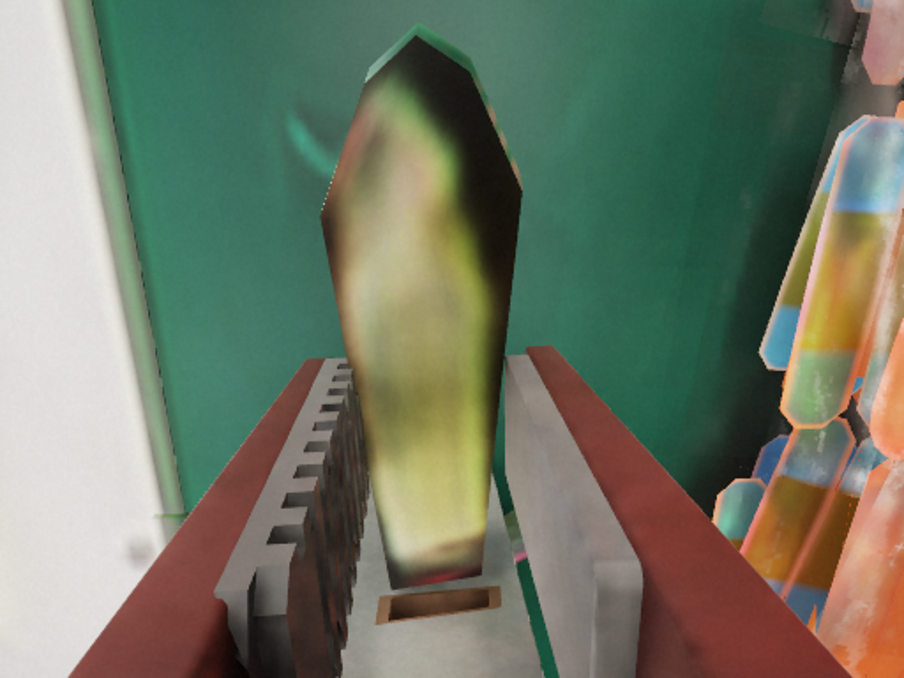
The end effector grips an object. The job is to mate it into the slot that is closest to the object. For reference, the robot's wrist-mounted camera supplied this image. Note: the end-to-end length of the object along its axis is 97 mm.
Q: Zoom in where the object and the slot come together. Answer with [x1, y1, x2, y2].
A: [240, 198, 720, 678]
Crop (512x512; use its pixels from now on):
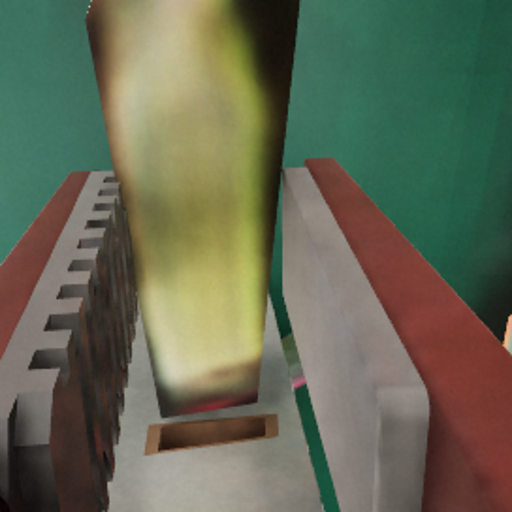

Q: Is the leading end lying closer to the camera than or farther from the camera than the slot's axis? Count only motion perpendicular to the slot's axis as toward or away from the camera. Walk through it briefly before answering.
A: Leading end at [209, 402], slot at [212, 433]
Gap along the axis ≈ 3.7 mm
Pushed straight in, it lands at [210, 417]
Its miss has a component of 16.5 px farther from the camera
Scale that way ≈ 4.28 px/mm
Offset = 16.5 / 4.28 = 3.9 mm
Final answer: farther

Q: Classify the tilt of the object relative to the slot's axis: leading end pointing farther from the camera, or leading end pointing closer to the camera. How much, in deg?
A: farther, 21 deg

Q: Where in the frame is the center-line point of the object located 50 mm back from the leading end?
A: [199, 223]

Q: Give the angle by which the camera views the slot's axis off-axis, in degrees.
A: 44 deg

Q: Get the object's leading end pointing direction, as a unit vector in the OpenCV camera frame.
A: [0.01, 0.74, 0.67]

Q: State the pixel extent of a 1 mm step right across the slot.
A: 5.5

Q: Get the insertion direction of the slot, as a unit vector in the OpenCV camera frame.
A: [0.04, 0.93, 0.36]

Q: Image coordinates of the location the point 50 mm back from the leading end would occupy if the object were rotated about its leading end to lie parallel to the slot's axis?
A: [195, 150]

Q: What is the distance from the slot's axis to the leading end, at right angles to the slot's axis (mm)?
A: 3.9 mm
